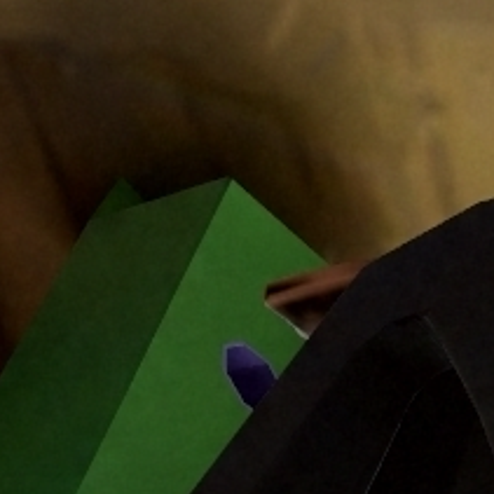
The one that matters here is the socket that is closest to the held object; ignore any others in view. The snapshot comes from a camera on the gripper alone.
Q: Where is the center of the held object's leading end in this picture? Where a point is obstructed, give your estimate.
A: [278, 317]
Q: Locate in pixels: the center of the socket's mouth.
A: [255, 382]
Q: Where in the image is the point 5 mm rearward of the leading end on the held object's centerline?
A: [318, 306]
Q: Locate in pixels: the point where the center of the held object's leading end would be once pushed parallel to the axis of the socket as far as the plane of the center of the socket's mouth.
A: [221, 330]
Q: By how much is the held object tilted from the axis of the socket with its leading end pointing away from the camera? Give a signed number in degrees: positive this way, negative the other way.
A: -1
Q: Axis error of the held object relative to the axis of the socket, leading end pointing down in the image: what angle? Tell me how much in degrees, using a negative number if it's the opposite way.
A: 1
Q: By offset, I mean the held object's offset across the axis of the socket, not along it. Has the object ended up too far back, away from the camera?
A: No
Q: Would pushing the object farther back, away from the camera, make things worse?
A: No
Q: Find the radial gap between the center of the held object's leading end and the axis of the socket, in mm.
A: 6.2 mm
